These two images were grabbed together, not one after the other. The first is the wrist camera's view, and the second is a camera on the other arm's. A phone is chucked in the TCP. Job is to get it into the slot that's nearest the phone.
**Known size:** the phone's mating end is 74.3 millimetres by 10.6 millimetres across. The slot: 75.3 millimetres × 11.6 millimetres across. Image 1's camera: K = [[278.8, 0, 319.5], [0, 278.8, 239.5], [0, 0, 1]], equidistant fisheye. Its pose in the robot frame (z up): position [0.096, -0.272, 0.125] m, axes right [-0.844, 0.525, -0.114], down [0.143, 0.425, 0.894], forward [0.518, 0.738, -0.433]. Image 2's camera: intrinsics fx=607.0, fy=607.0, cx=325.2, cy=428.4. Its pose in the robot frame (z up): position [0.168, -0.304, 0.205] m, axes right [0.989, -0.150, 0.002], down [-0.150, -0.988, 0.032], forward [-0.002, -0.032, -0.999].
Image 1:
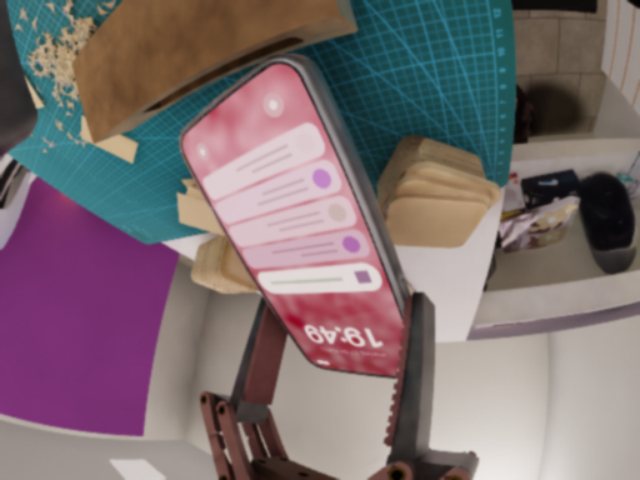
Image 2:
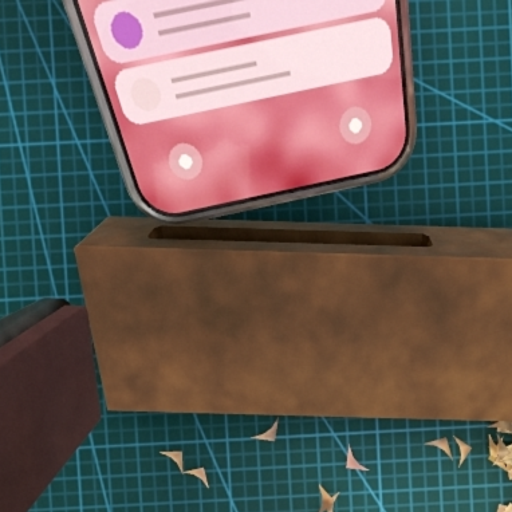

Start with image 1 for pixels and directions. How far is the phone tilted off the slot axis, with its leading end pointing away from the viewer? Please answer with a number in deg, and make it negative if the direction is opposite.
7
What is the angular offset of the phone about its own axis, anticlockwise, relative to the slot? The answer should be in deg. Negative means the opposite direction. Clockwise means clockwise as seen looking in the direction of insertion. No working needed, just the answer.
10
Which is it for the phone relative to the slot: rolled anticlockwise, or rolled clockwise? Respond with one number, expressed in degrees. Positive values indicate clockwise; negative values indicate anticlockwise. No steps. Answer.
-10
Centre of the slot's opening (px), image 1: (208, 77)
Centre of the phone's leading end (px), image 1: (224, 94)
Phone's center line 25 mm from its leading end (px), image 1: (253, 151)
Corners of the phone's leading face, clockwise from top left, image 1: (176, 132), (275, 49), (294, 50), (194, 125)
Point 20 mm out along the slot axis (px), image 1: (223, 125)
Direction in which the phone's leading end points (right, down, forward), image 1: [-0.41, -0.84, -0.36]
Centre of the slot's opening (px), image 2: (291, 236)
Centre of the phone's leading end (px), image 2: (280, 200)
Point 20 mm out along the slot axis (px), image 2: (290, 155)
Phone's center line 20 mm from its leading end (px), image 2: (263, 117)
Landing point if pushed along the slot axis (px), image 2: (280, 232)
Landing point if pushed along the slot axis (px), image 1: (218, 73)
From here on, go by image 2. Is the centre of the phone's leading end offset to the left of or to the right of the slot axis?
Left
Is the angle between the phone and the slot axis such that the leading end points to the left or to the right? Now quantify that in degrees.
11° right
